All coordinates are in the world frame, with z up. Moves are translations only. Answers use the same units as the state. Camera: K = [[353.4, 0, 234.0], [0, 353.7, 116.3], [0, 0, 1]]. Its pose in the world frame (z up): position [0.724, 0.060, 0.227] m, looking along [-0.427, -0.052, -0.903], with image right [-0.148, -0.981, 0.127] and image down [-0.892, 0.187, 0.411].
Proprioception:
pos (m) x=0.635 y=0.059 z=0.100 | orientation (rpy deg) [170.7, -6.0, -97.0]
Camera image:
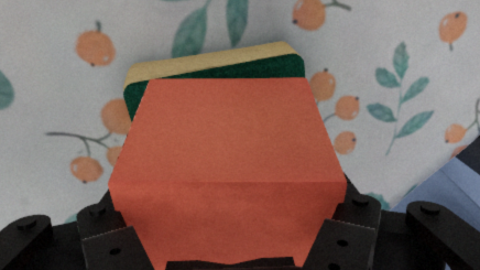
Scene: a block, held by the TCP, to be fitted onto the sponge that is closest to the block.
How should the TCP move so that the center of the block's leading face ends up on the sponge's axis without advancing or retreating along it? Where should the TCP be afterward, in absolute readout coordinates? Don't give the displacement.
x=0.627 y=0.060 z=0.100

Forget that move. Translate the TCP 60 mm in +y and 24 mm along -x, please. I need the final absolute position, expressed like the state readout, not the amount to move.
x=0.611 y=0.119 z=0.100
